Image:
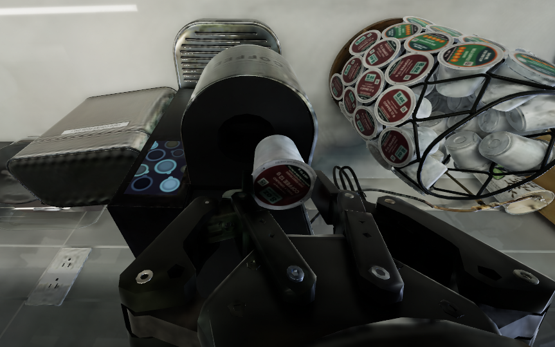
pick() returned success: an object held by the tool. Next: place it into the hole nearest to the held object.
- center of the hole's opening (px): [246, 140]
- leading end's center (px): [275, 150]
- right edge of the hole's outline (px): [277, 137]
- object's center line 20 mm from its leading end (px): [277, 165]
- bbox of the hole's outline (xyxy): [216, 113, 276, 162]
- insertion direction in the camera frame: [0.03, -0.60, 0.80]
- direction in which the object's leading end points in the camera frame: [0.02, -0.55, 0.84]
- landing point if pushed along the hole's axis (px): [273, 143]

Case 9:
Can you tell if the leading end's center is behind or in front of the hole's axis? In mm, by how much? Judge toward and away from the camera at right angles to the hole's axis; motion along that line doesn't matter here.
behind, 6.8 mm

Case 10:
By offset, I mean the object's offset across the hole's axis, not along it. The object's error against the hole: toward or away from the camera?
Away

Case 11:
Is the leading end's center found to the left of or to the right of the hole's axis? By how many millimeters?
right, 24.9 mm

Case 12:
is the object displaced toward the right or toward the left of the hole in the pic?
toward the right

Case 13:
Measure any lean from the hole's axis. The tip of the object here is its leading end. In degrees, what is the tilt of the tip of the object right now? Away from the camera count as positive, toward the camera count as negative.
+4°

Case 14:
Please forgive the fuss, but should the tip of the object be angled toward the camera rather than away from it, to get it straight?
Yes
